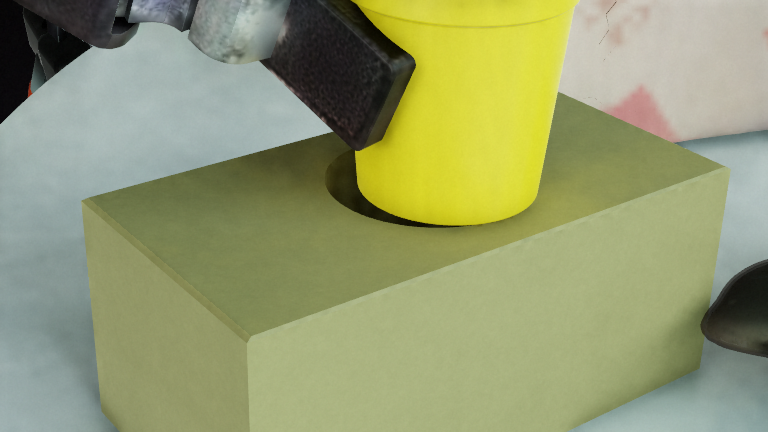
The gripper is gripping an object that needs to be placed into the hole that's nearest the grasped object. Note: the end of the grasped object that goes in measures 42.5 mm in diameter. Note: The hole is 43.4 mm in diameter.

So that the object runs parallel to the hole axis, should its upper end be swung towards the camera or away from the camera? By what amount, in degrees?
0 degrees
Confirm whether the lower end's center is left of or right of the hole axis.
Right
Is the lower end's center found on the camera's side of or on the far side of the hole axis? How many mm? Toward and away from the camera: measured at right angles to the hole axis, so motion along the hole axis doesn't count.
3.3 mm to the camera's side
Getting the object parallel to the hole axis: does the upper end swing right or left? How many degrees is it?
1 degree left
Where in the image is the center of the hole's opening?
[429, 178]
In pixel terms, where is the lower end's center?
[447, 184]
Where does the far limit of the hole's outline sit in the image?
[432, 136]
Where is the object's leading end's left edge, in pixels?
[356, 179]
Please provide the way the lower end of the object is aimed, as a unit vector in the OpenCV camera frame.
[-0.03, 0.89, 0.46]
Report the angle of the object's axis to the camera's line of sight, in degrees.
64
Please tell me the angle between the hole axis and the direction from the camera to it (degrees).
65
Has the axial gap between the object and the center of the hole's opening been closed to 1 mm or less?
Yes
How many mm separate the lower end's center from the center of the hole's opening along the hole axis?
0.5 mm
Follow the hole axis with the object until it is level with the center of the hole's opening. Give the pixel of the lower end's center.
[447, 186]
